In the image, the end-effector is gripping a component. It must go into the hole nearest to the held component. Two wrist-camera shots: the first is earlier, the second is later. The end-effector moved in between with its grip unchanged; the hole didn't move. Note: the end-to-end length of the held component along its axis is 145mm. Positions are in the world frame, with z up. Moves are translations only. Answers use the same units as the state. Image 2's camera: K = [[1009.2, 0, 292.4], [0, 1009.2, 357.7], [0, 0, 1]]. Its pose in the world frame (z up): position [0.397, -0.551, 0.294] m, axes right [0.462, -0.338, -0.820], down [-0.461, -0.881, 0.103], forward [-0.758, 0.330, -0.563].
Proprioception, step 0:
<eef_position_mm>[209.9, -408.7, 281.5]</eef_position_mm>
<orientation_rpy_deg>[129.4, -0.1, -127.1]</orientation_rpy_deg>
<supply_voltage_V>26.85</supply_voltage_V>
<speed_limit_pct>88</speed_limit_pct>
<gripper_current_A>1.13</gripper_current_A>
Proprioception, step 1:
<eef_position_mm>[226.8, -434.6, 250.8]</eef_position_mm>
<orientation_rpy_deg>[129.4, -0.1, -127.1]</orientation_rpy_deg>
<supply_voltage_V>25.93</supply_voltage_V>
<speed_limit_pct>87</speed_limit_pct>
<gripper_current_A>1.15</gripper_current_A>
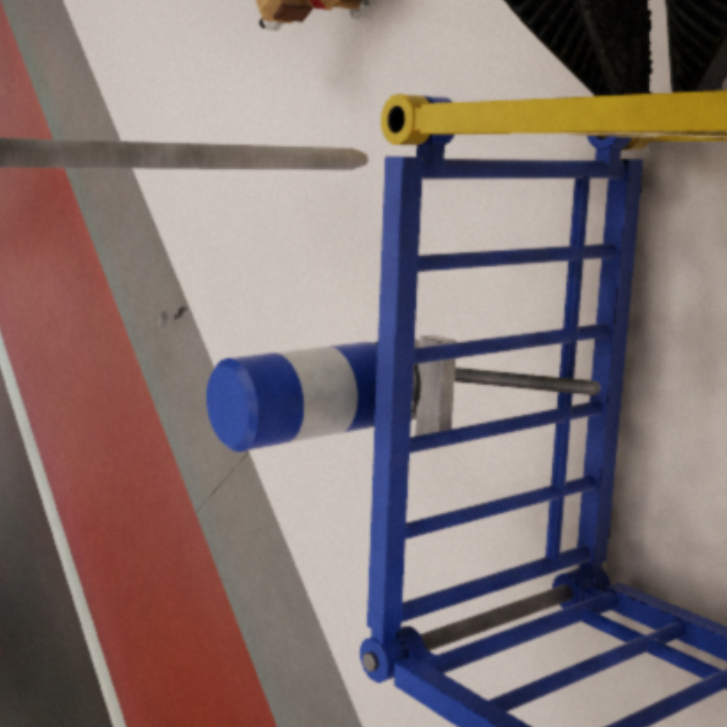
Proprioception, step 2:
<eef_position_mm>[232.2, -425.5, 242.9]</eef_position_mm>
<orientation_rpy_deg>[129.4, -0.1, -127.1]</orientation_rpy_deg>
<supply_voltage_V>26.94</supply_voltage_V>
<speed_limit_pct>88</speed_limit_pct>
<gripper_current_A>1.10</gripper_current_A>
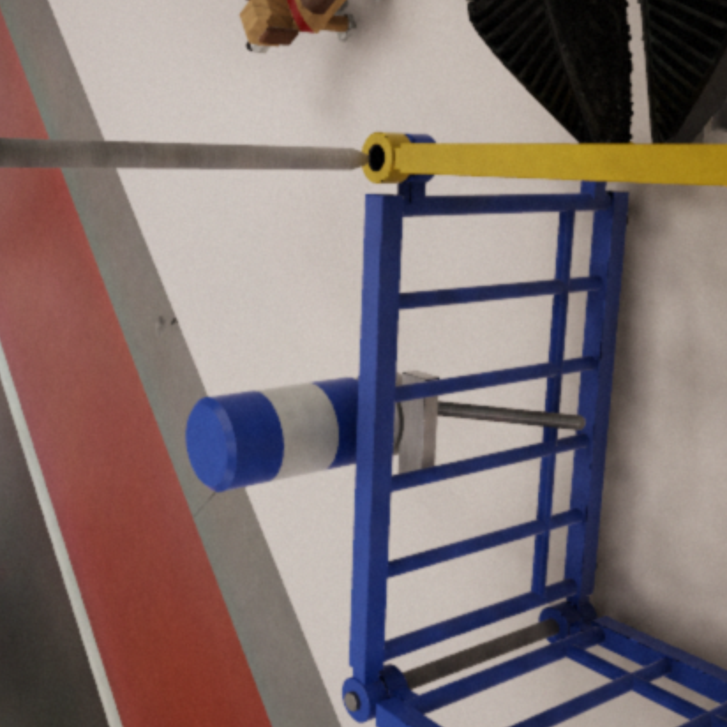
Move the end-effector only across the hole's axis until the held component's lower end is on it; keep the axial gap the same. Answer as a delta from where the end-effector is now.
[-1.6, 1.7, 0.0]

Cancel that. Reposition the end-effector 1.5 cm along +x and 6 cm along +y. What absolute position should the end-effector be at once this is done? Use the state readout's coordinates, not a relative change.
[247.2, -365.5, 242.9]

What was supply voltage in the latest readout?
26.94 V

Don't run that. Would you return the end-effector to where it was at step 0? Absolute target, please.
[209.9, -408.7, 281.5]
